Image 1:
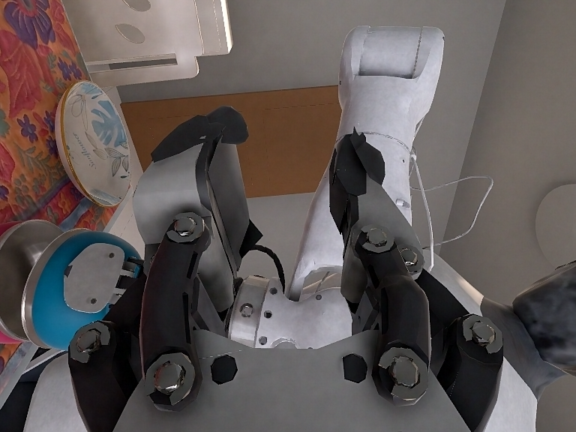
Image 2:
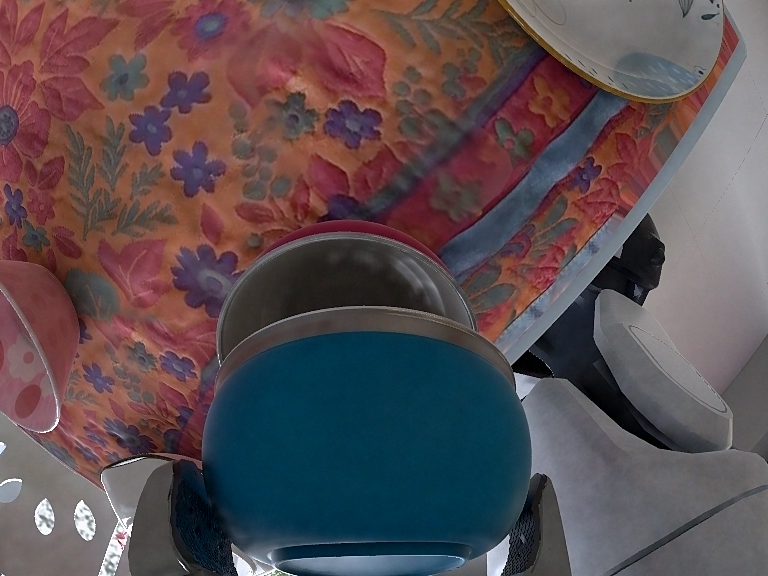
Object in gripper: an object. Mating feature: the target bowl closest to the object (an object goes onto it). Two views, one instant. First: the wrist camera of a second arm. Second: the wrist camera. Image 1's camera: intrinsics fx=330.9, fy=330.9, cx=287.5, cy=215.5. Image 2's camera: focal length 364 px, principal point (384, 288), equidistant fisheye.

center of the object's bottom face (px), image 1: (71, 285)
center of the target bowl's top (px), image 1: (42, 278)
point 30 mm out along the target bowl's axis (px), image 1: (72, 275)
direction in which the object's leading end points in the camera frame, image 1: [-0.99, -0.14, 0.05]
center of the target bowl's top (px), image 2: (346, 367)
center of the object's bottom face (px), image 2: (365, 419)
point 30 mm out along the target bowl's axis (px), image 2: (345, 412)
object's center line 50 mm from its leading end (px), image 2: (369, 539)
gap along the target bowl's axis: 25 mm
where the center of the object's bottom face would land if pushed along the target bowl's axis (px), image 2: (364, 383)
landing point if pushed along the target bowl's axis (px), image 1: (47, 288)
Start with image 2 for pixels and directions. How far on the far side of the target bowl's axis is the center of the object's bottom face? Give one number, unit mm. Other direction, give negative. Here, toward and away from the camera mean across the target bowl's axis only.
9
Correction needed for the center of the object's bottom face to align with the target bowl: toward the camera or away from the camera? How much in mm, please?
toward, 9 mm
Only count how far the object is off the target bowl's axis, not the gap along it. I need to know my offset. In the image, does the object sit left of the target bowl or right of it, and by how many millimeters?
Right of it, 8 mm
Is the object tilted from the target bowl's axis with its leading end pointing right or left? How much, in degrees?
0 degrees
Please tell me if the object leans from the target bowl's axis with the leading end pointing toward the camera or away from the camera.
toward
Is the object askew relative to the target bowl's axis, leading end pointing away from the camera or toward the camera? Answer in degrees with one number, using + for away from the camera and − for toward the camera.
-14
